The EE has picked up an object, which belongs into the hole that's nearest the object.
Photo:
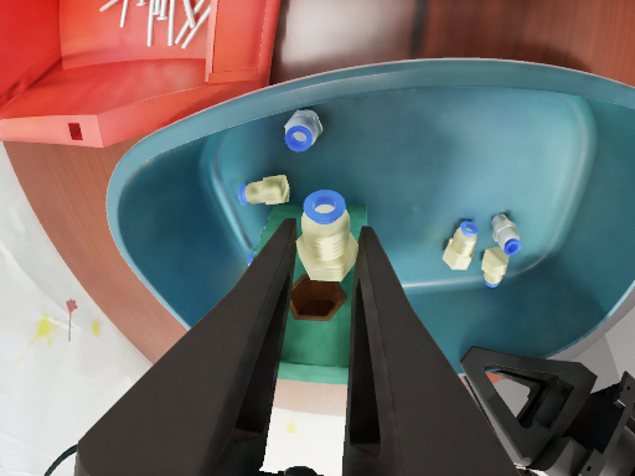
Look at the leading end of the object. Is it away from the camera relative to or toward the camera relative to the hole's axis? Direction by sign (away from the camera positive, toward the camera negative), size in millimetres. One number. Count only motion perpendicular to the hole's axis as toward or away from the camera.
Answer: -0.7
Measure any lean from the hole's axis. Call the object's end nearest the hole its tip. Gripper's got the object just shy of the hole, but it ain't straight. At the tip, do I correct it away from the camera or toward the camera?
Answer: Toward
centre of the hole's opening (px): [315, 295]
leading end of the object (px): [328, 259]
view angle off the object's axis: 33°
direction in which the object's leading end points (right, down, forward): [0.07, 0.60, 0.80]
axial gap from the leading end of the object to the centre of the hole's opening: 20.2 mm
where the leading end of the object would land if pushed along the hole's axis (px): [330, 295]
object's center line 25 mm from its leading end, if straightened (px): [322, 194]
